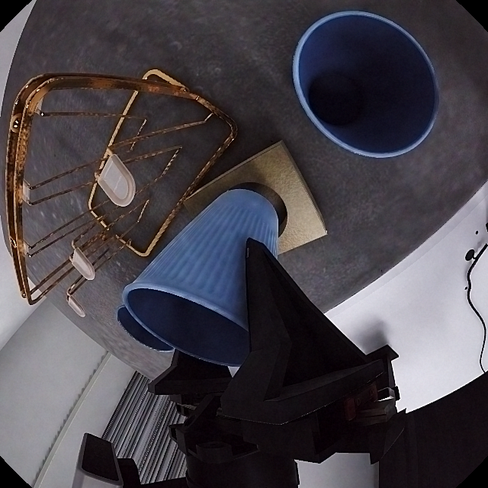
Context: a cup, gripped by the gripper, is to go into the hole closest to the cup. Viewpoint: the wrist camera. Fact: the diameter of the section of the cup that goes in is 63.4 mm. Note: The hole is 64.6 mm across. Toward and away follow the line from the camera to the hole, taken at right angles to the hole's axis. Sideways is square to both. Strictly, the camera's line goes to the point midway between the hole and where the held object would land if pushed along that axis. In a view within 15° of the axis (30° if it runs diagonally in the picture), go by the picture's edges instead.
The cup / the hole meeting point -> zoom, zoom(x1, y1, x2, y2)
zoom(80, 110, 370, 400)
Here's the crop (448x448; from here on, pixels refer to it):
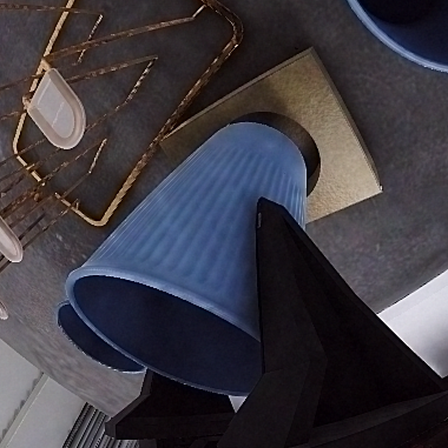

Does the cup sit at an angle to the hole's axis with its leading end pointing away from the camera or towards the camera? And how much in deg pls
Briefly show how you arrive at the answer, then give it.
If it were straight, the cup would be seen about 27° from end-on
It's seen about 39° from end-on
Its tail end leans 39 - 27 = 12° away from the camera, so its leading end points towards the camera
Answer: towards, 12°

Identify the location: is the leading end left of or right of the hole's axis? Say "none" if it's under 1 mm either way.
left

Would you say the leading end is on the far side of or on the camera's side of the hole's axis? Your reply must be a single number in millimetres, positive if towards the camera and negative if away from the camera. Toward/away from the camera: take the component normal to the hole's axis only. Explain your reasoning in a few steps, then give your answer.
Leading end at (254, 167), hole at (265, 164)
Gap along the axis ≈ 17.9 mm
Pushed straight in, it lands at (260, 155)
Its miss has a component of 6.7 px towards the camera
Scale that way ≈ 1.54 px/mm
Offset = 6.7 / 1.54 = 4.4 mm
Answer: 4.4
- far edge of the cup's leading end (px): (240, 202)
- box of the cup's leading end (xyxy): [206, 121, 306, 207]
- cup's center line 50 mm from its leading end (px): (224, 233)
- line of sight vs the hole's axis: 26°
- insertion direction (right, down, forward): [0.19, -0.51, 0.84]
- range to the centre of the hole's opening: 20.3 cm
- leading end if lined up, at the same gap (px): (260, 177)
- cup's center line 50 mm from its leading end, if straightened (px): (231, 217)
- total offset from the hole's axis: 6.5 mm
